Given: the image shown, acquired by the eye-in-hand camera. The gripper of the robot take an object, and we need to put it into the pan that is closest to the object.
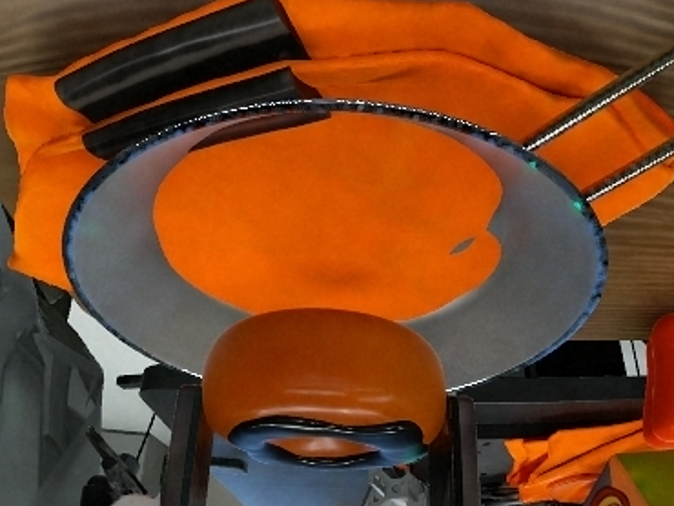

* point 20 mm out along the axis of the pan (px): (329, 389)
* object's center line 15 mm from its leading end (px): (324, 408)
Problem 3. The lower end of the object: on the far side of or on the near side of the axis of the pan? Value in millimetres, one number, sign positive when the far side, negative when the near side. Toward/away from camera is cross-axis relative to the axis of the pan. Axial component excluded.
+6.7
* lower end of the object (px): (326, 352)
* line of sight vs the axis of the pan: 62°
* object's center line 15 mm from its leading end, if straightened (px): (323, 408)
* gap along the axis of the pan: 7.5 mm
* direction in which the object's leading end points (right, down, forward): [0.05, -0.86, 0.51]
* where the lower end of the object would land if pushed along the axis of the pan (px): (327, 327)
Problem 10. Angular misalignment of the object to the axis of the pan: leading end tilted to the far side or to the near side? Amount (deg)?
1° to the near side
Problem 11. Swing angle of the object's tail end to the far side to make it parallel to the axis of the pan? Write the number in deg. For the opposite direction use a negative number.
-1
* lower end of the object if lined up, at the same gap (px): (332, 342)
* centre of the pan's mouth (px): (333, 315)
